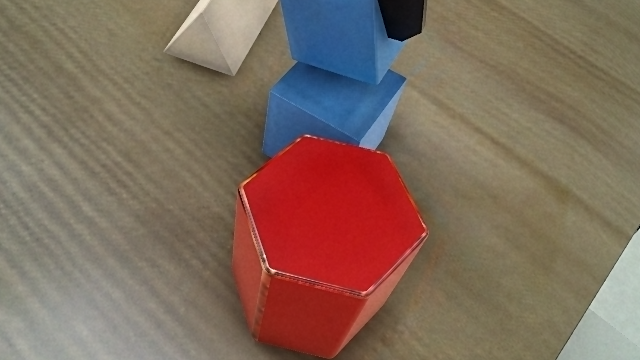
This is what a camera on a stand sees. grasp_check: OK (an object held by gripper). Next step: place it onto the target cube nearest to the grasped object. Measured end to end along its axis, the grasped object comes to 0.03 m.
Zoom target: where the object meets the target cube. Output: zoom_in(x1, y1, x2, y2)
zoom_in(220, 0, 440, 220)
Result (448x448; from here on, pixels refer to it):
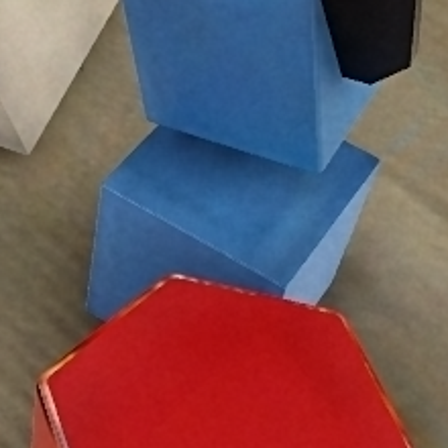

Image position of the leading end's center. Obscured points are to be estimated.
x=277, y=82

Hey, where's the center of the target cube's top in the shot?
x=246, y=170

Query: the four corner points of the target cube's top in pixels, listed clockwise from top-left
x=211, y=67, x=383, y=158, x=286, y=289, x=99, y=183

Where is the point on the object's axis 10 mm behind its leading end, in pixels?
x=273, y=23

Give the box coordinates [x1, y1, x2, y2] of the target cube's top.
[99, 67, 383, 289]

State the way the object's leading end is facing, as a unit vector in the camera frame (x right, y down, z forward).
[0.11, 0.57, 0.81]

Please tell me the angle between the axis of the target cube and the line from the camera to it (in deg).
45.4

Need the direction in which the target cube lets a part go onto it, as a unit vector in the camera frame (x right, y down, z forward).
[-0.16, 0.56, 0.81]

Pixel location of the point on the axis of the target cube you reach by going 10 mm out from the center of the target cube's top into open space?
x=260, y=118

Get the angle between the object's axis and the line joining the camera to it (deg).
48.8

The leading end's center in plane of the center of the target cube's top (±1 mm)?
no

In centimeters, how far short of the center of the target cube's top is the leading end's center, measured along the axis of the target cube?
0.77 cm

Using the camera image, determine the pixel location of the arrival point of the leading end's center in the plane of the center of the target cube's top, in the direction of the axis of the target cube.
x=266, y=122

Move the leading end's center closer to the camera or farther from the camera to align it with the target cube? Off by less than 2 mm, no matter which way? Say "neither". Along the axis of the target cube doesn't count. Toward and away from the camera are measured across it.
closer

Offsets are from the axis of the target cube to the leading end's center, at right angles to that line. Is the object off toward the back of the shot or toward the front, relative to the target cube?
Toward the back

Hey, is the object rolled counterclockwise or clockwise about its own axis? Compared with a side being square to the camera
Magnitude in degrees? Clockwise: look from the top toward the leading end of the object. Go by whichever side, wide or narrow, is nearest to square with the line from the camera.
30.1° clockwise

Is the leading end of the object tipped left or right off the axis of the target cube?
right

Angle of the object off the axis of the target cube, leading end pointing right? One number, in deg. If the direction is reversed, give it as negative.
15.2
